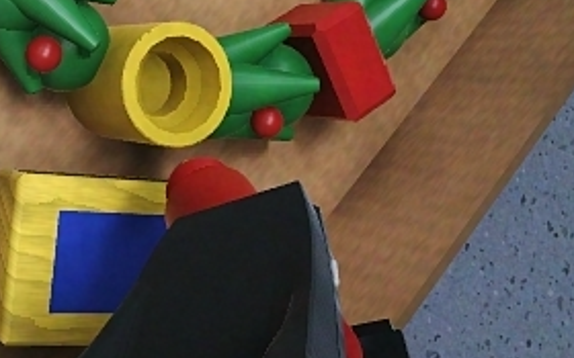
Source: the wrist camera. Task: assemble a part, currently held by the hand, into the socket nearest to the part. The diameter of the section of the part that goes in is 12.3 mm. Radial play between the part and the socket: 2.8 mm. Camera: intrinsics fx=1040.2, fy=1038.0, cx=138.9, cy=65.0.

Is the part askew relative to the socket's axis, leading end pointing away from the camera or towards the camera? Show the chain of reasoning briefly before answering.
Leading end at (198, 185)
10 mm back along its center line: (211, 209)
If it were straight, that would be at (228, 192)
The difference has a component of 12.4 px towards the camera
At about 5.05 px/mm, that's 12.4 / 5.05 = 2.5 mm
Its back end leans asin(2.5 / 10) = 14° that way, so its leading end points away from the camera
Final answer: Away
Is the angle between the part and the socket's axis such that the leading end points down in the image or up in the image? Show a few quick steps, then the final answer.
Leading end at (198, 185)
10 mm back along its center line: (211, 209)
If it were straight, that would be at (228, 192)
The difference has a component of 19.1 px down in the image
At about 5.98 px/mm, that's 19.1 / 5.98 = 3.2 mm
Its back end leans asin(3.2 / 10) = 19° that way, so its leading end points up in the image
Final answer: Up
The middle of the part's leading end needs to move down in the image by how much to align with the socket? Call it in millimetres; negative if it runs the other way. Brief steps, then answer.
Leading end at (198, 185), socket at (179, 84)
Gap along the axis ≈ 13.6 mm
Pushed straight in, it lands at (161, 178)
Its miss has a component of 94.9 px down in the image
Scale that way ≈ 5.29 px/mm
Offset = 94.9 / 5.29 = 17.9 mm
Final answer: -17.9
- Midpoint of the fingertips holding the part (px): (295, 278)
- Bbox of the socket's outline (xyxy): [136, 36, 220, 132]
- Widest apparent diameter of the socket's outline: 97 px
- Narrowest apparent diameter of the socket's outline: 84 px
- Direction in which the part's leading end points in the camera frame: [-0.17, -0.29, 0.94]
